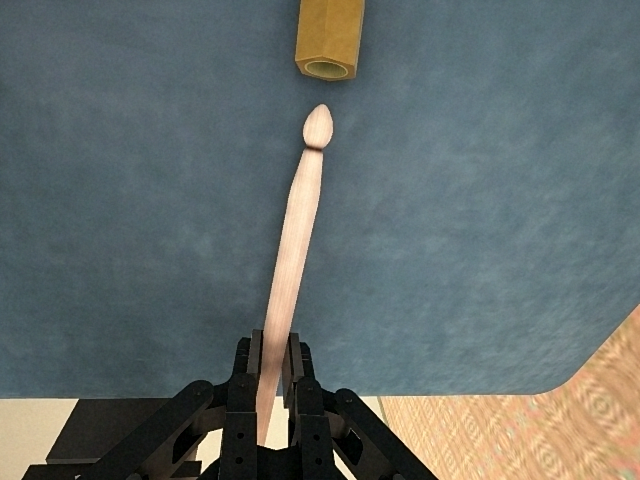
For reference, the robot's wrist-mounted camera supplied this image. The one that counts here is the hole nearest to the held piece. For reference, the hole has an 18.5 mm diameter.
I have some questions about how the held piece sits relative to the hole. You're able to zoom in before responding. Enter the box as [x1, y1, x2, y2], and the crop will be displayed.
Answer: [230, 50, 430, 250]
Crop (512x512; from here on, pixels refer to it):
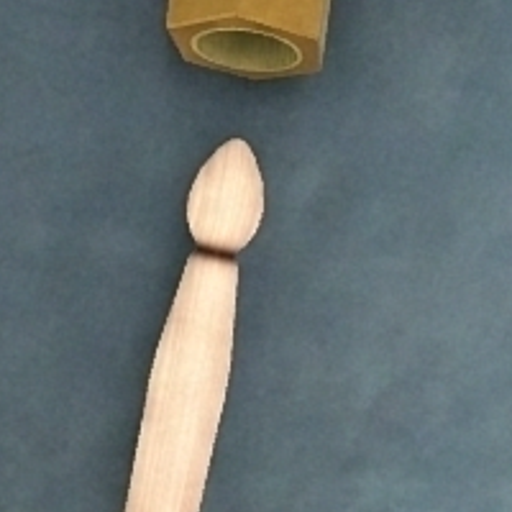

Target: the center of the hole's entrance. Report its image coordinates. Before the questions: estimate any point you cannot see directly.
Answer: [246, 51]

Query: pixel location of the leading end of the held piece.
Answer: [239, 138]

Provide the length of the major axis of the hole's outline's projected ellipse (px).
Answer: 102

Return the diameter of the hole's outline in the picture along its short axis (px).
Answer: 37

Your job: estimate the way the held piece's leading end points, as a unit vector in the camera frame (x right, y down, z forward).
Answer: [0.21, -0.92, -0.33]

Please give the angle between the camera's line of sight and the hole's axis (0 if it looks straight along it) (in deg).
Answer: 71

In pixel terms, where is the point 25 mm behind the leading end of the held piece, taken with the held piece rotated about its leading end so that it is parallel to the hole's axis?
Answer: [222, 283]

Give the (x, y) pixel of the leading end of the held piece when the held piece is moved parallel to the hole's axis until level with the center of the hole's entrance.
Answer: [251, 35]

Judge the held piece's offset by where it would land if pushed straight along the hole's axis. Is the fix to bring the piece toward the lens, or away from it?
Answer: Away from the lens, 8 mm.

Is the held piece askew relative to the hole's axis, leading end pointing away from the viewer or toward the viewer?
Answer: Toward

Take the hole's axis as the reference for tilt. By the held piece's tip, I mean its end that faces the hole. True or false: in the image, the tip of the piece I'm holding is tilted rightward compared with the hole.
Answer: True

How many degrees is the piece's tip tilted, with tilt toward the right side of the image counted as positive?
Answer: 5°
